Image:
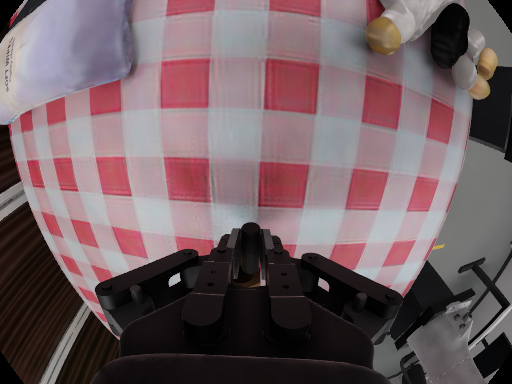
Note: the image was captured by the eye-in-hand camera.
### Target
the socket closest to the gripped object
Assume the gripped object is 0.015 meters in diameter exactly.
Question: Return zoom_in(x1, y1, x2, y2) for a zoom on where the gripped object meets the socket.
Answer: zoom_in(210, 200, 310, 300)
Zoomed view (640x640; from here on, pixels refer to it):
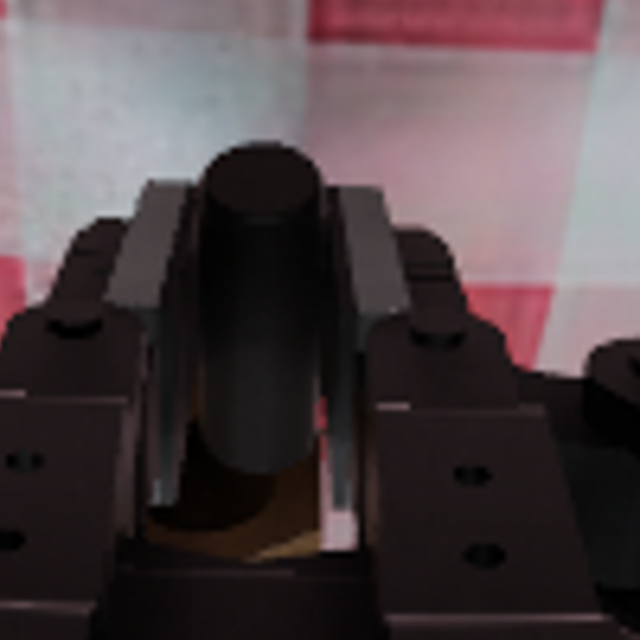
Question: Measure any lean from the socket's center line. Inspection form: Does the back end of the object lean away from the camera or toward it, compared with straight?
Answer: The back end leans 5° toward the camera.
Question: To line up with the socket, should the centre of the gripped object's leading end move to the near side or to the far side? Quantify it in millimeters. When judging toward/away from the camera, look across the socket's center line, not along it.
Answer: 3.0 mm to the near side
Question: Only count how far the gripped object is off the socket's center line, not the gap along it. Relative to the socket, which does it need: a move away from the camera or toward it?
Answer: toward
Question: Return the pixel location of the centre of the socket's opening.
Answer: [201, 474]
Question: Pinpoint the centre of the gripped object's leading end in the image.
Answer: [259, 428]
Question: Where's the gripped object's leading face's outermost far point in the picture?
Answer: [258, 385]
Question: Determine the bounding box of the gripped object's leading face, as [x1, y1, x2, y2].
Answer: [201, 385, 317, 473]
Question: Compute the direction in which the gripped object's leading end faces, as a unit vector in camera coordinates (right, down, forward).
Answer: [-0.02, 0.87, 0.50]
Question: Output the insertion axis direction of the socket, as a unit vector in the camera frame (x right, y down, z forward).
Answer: [-0.02, 0.91, 0.41]
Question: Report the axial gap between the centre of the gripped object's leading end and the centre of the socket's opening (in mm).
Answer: 5.4
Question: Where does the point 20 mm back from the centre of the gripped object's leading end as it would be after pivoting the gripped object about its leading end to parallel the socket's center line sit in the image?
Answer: [259, 311]
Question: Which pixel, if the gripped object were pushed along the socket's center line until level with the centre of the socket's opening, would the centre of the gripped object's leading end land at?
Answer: [259, 456]
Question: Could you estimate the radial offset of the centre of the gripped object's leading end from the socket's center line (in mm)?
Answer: 8.2
